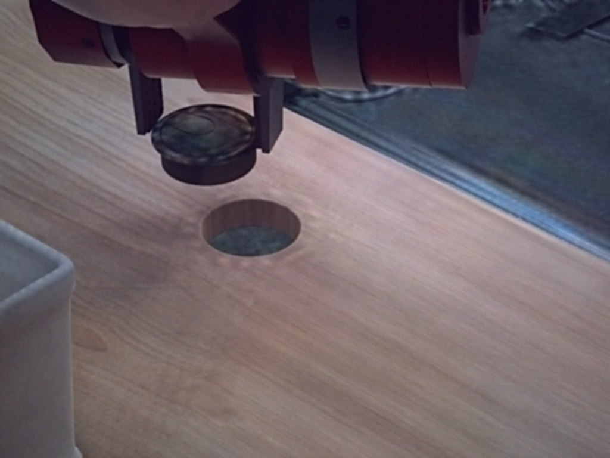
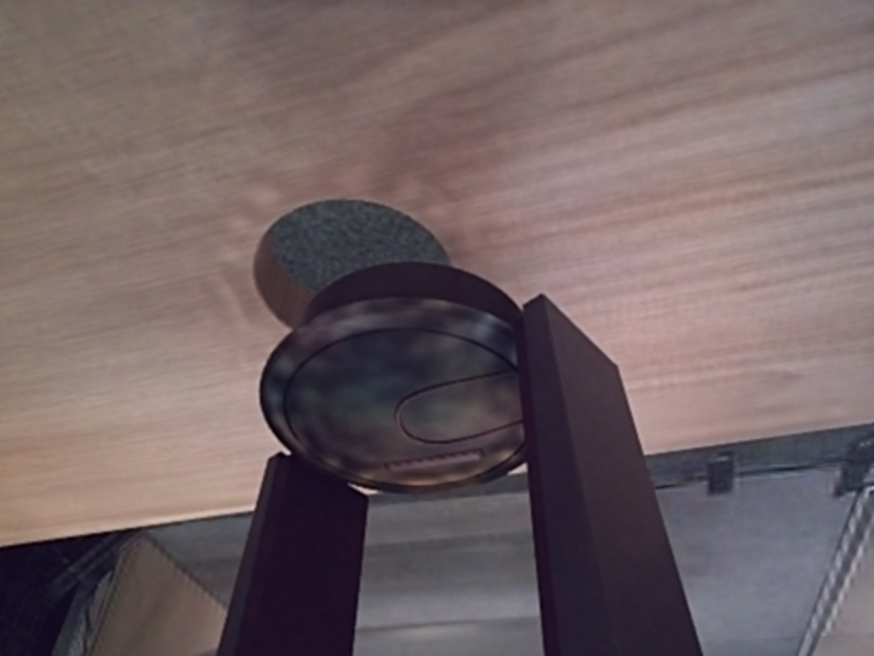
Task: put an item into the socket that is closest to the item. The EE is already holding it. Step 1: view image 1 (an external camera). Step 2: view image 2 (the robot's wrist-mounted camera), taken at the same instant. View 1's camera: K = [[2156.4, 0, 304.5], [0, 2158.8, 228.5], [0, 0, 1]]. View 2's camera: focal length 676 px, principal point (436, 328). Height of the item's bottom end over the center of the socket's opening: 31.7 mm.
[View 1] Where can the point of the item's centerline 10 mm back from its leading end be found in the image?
(207, 140)
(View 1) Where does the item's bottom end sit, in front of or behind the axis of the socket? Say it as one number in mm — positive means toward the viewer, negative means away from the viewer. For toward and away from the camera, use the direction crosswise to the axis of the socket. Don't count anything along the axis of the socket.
-8
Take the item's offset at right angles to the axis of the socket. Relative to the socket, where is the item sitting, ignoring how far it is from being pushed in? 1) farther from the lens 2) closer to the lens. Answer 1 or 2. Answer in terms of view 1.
1
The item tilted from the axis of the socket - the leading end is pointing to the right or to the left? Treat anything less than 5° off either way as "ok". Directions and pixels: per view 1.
ok
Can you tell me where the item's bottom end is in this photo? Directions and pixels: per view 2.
(415, 353)
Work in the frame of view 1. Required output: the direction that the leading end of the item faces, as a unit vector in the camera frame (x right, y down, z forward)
[0.02, 0.82, 0.58]
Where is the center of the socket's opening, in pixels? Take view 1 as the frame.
(250, 226)
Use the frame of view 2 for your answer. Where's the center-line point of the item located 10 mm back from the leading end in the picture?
(412, 396)
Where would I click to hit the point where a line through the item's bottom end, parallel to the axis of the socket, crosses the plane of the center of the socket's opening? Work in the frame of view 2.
(421, 243)
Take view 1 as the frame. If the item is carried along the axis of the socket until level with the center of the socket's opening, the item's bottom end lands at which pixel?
(211, 218)
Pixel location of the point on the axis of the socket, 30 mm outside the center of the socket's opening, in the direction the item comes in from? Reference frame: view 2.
(337, 386)
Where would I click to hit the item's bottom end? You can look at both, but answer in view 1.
(209, 159)
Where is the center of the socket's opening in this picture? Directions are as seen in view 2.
(354, 284)
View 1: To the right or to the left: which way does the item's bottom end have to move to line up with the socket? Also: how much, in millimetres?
18 mm right
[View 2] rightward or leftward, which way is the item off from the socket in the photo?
rightward
